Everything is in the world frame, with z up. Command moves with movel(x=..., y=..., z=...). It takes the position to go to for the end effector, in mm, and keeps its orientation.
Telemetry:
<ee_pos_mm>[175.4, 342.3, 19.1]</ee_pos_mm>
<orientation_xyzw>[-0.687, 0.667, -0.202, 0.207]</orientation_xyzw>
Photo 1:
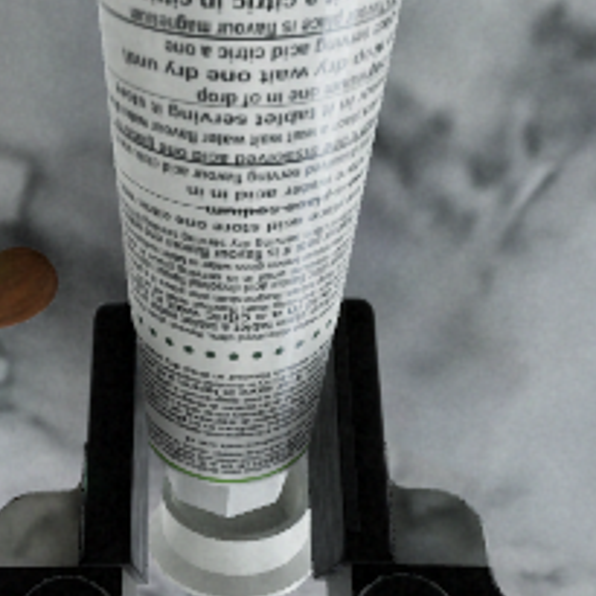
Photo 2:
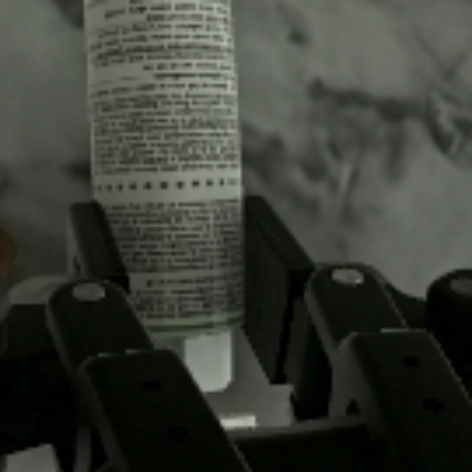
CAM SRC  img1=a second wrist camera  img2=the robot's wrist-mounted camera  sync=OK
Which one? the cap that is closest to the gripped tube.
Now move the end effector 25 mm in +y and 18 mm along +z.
movel(x=175.4, y=367.3, z=37.1)
